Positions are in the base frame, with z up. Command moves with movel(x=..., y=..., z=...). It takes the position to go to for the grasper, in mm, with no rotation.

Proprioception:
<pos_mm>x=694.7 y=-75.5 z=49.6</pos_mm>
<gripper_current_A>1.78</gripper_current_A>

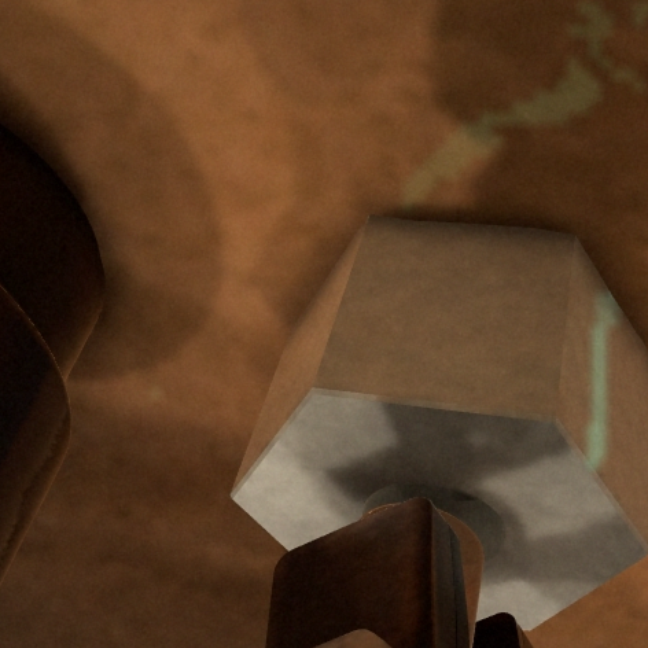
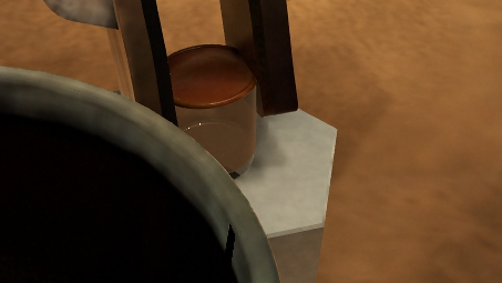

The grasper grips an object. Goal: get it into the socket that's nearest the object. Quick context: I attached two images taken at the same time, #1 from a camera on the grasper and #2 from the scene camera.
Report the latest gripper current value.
1.78 A

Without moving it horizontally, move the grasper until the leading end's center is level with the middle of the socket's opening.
movel(x=694.7, y=-75.5, z=47.3)
